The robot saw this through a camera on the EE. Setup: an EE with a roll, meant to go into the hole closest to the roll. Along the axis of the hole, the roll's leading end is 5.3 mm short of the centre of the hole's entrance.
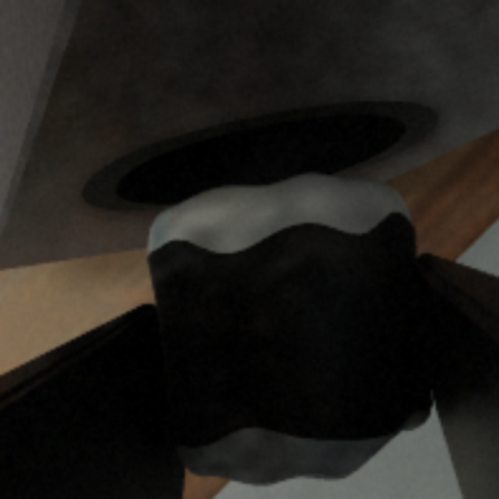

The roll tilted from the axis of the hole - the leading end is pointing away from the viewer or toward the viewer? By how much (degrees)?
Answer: Away, 6°
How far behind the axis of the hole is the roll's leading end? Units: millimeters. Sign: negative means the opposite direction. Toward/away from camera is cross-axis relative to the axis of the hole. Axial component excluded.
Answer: -0.8
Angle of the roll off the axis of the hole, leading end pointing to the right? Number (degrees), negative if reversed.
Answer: 6
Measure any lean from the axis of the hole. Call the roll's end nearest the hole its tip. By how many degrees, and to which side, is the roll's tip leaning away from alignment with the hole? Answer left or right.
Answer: 6 degrees, right
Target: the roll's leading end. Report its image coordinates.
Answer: (274, 203)
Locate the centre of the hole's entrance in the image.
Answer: (261, 166)
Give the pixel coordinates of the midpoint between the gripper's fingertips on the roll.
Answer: (282, 305)
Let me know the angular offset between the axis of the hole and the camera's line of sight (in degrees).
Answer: 78°
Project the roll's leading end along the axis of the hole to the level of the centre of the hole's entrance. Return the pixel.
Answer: (265, 163)
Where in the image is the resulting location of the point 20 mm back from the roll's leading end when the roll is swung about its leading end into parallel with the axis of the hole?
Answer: (307, 354)
